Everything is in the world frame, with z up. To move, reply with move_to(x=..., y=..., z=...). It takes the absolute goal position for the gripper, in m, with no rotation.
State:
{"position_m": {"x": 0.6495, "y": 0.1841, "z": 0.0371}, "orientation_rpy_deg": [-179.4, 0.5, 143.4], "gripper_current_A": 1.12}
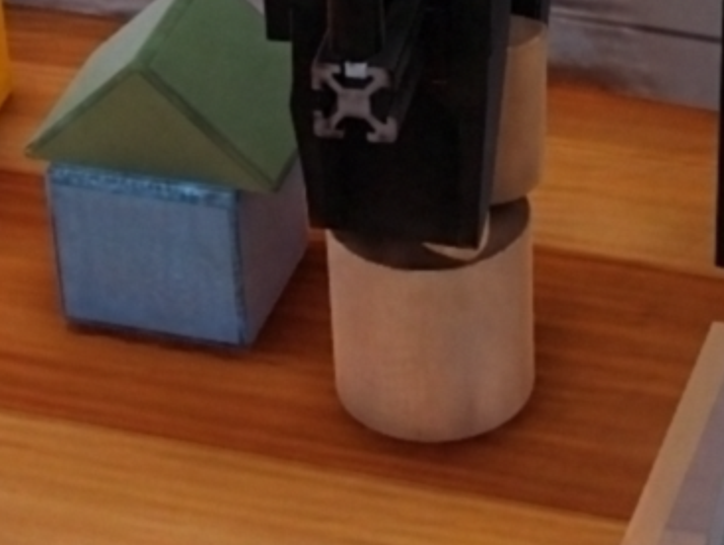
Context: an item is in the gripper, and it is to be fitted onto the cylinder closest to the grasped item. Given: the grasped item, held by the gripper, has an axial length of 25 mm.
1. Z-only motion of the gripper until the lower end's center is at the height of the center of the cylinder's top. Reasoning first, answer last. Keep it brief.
Now at {"x": 0.6495, "y": 0.1841, "z": 0.0371}
Move by {"x": 0.0000, "y": 0.0000, "z": -0.0025}
x: 0.6495 + 0.0000 = 0.6495
y: 0.1841 + 0.0000 = 0.1841
z: 0.0371 - 0.0025 = 0.0346
=> move_to(x=0.6495, y=0.1841, z=0.0346)
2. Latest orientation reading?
[-179.4, 0.5, 143.4]
